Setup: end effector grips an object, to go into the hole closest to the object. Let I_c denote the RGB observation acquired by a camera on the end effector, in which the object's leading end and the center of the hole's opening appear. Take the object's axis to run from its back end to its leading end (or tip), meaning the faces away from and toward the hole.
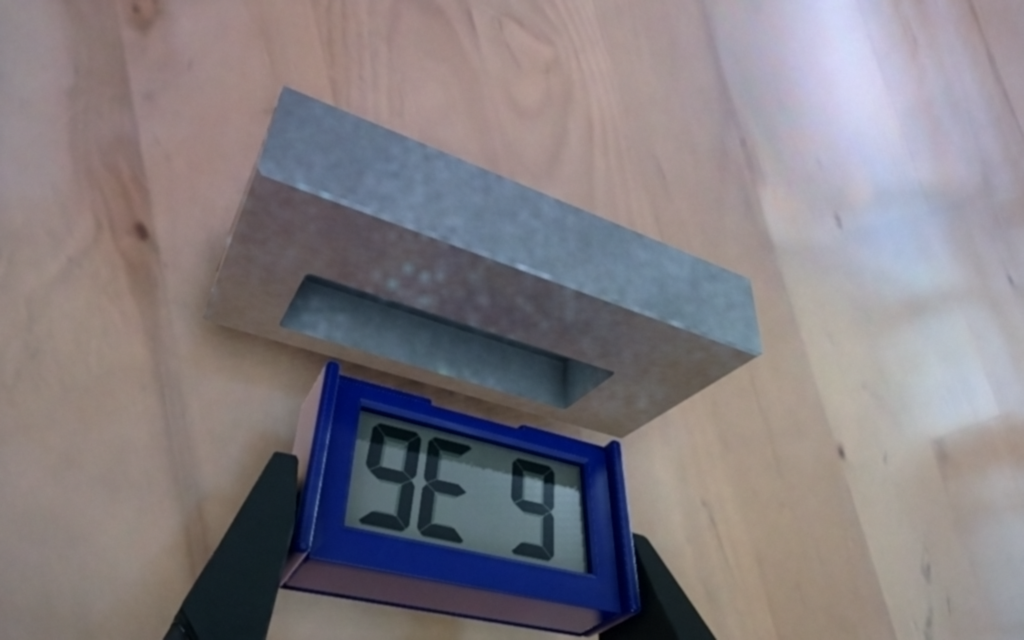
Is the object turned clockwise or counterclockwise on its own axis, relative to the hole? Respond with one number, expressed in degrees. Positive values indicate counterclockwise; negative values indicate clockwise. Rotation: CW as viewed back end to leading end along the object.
1
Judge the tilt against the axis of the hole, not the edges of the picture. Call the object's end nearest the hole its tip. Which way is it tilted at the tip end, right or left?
left
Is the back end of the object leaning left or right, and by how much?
Right, 2°
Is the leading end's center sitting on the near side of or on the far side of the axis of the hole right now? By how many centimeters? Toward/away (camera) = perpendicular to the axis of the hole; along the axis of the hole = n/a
far side, 0.75 cm
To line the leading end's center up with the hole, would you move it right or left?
left
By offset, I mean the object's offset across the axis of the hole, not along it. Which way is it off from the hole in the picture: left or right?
Right
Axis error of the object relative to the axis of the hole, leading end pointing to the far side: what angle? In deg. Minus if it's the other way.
6
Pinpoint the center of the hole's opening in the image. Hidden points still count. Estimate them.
[452, 350]
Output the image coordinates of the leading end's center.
[467, 423]
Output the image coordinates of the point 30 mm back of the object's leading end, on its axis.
[463, 575]
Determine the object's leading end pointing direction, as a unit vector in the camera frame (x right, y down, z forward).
[-0.01, -0.77, 0.64]
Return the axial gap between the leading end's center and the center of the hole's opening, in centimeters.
1.18 cm
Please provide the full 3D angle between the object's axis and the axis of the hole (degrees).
7 deg
